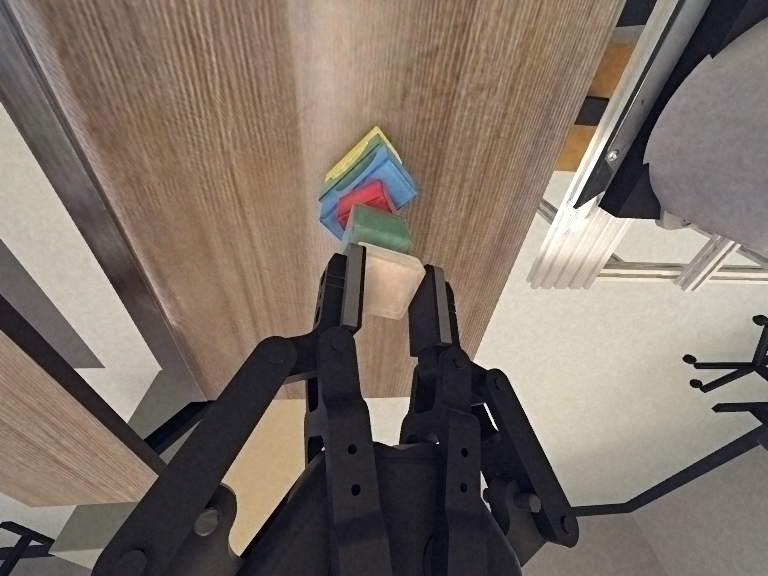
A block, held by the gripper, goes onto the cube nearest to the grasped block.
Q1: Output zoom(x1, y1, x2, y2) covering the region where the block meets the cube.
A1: zoom(320, 170, 480, 330)
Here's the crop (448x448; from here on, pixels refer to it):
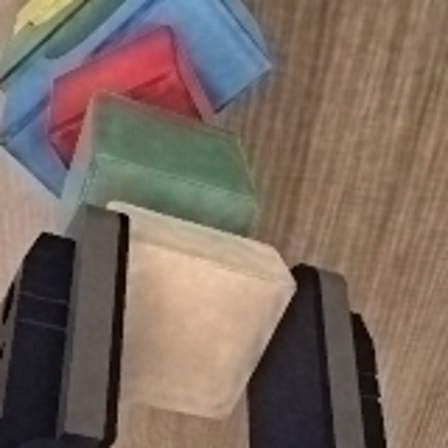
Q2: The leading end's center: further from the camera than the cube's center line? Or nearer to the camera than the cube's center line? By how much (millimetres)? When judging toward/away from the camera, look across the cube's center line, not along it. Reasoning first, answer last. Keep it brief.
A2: Leading end at (163, 292), cube at (153, 250)
Gap along the axis ≈ 5.1 mm
Pushed straight on, it lands at (161, 276)
Its miss has a component of 26.0 px further from the camera
Scale that way ≈ 4.67 px/mm
Offset = 26.0 / 4.67 = 5.6 mm
So: further, 5.6 mm
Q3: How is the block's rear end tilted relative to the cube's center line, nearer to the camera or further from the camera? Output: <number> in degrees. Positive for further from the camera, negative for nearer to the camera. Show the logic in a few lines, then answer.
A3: Leading end at (163, 292)
10 mm back along its center line: (173, 323)
If it were straight, that would be at (166, 328)
The difference has a component of 3.8 px nearer to the camera
At about 4.73 px/mm, that's 3.8 / 4.73 = 0.8 mm
Its rear end leans asin(0.8 / 10) = 5° that way, so its leading end points further from the camera
So: -5
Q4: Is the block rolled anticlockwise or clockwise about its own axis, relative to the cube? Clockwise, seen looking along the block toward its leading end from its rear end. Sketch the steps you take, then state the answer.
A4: Across its leading end, its midline runs from (78, 271) to (241, 312)
Matched to the cube, that would run from (77, 275) to (242, 309)
So it's rolled about 3° clockwise
So: clockwise
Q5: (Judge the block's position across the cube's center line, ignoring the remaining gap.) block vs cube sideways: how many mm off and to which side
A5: 0.9 mm, right
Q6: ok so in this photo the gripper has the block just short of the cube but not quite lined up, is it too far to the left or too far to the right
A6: too far to the right
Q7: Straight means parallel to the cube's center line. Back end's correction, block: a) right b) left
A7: b
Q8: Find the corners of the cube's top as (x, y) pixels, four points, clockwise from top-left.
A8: (93, 153), (265, 203), (204, 333), (47, 296)
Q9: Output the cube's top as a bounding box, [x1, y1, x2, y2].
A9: [47, 153, 265, 333]
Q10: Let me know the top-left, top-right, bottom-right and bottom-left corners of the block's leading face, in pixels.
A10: (106, 196), (274, 244), (210, 374), (53, 340)
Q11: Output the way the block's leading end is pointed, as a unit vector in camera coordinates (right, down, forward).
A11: [-0.19, -0.54, 0.82]
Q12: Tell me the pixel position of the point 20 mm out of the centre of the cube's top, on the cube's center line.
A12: (160, 320)
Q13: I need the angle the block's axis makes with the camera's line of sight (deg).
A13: 32°
